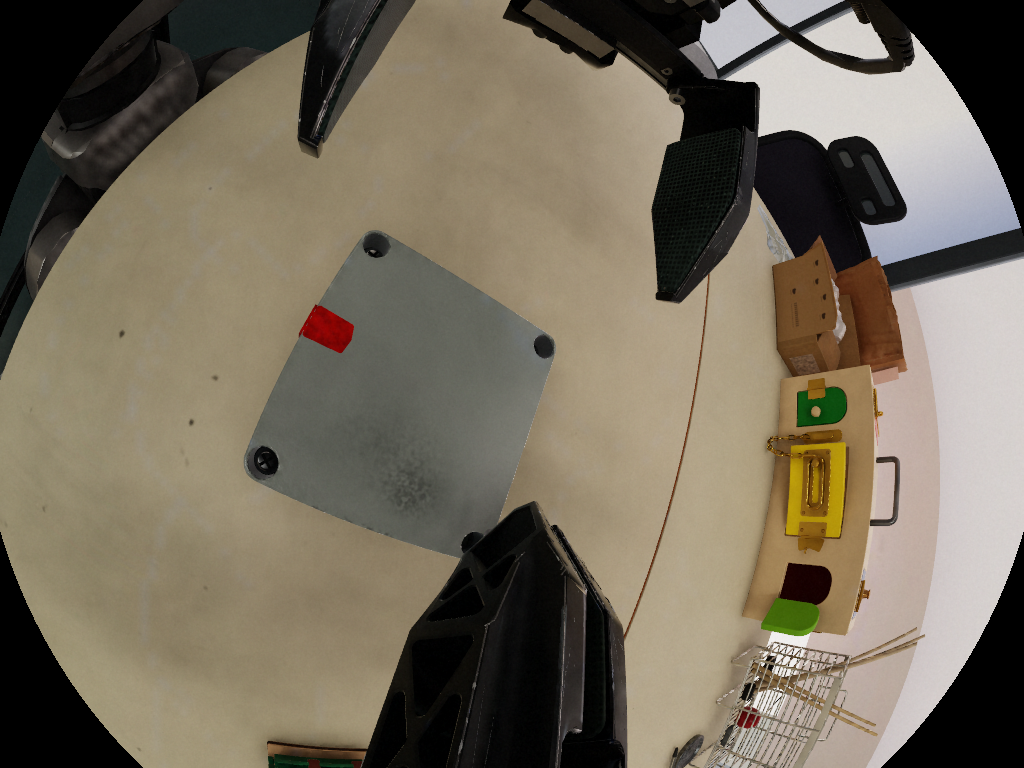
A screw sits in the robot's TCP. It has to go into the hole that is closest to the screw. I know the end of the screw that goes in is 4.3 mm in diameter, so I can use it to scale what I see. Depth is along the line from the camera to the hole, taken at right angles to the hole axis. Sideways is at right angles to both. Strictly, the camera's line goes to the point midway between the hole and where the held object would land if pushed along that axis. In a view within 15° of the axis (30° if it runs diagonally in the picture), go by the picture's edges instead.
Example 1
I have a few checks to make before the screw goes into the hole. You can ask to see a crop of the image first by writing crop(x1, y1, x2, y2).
crop(430, 480, 530, 580)
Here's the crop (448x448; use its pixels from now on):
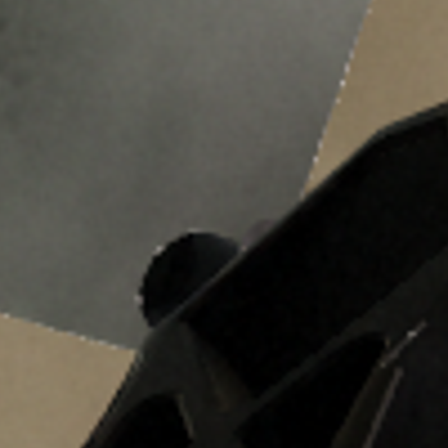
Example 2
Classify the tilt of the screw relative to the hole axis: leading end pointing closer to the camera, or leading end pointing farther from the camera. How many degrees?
Hard to tell from this view: somewhere between 14° closer and 19° farther. I'd look again from closer, or from another side.
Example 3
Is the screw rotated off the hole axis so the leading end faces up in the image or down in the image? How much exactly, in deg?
Can't tell exactly from this view: somewhere between 13° up and 20° down. I'd look again from closer, or from another side.
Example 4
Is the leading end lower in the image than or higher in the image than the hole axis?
Higher
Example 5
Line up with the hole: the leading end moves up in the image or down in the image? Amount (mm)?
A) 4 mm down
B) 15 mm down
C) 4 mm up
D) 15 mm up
A
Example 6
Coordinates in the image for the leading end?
(262, 249)
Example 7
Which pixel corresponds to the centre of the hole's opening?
(199, 292)
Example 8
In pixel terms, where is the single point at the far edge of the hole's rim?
(247, 317)
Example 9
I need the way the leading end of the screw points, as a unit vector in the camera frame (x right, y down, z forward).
[-0.56, 0.18, 0.81]
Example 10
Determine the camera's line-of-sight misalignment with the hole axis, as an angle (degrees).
29°
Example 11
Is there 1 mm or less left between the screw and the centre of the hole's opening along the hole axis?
No
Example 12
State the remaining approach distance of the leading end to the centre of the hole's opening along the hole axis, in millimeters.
9 mm
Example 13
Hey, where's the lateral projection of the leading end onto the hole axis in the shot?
(263, 329)
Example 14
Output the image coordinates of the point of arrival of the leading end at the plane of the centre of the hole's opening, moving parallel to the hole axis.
(198, 217)
